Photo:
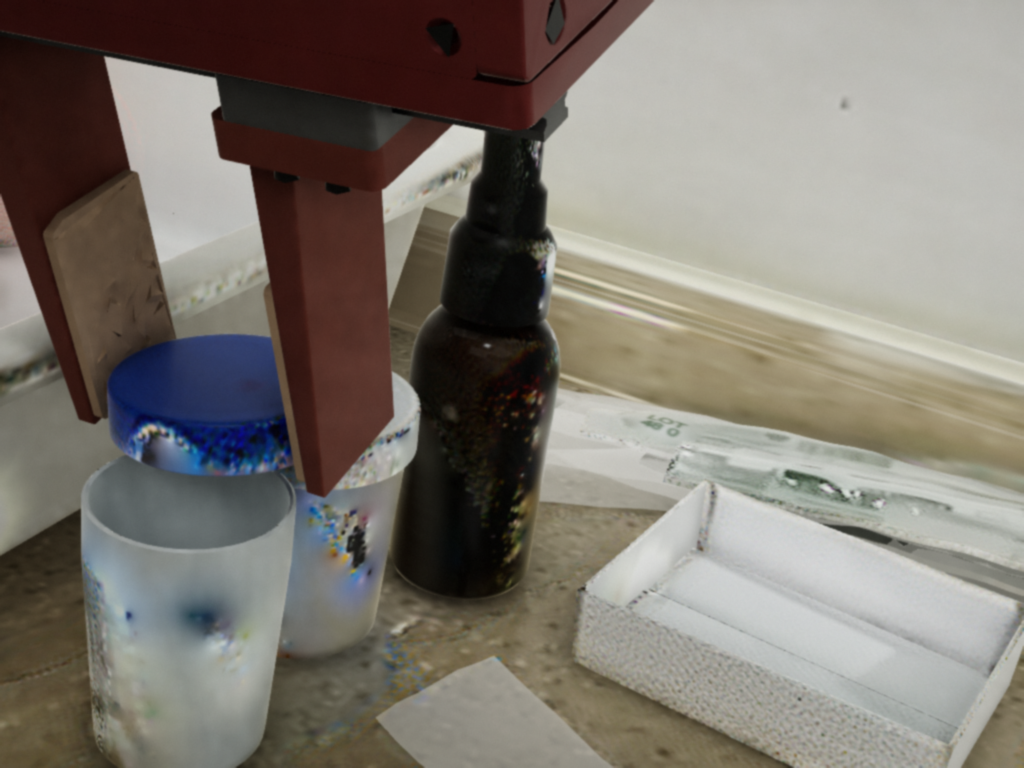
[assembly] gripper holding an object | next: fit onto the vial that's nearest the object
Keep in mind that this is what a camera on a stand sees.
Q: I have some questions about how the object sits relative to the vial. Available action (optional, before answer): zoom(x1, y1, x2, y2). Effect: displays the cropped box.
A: zoom(0, 208, 560, 768)
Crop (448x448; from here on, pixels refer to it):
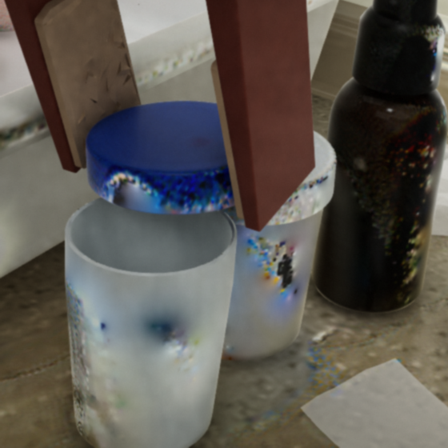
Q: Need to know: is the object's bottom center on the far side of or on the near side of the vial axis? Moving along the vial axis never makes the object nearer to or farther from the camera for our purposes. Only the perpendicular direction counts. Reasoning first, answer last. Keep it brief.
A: Bottom at [181, 173], vial at [152, 229]
Gap along the axis ≈ 9.8 mm
Pushed straight on, it lands at [179, 211]
Its miss has a component of 18.1 px to the far side
Scale that way ≈ 2.29 px/mm
Offset = 18.1 / 2.29 = 7.9 mm
Final answer: far side
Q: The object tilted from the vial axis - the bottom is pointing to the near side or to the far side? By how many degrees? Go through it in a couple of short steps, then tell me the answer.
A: If it were straight, the object would be seen about 62° from end-on
It's seen about 64° from end-on
Its top leans 64 - 62 = 2° to the far side, so its bottom points to the near side
Final answer: near side, 2°
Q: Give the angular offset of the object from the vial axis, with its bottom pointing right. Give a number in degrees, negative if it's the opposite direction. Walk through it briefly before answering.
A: Bottom at [181, 173]
10 mm back along its center line: [180, 131]
If it were straight, that would be at [184, 132]
The difference has a component of 3.4 px left
At about 4.72 px/mm, that's 3.4 / 4.72 = 0.7 mm
Its top leans asin(0.7 / 10) = 4° that way, so its bottom points right
Final answer: +4
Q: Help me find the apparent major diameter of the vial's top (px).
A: 173 px
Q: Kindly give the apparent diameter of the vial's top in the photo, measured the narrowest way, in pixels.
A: 86 px
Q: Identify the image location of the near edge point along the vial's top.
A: [149, 275]
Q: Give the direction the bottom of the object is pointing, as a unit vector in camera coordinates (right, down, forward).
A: [-0.06, 0.91, 0.40]
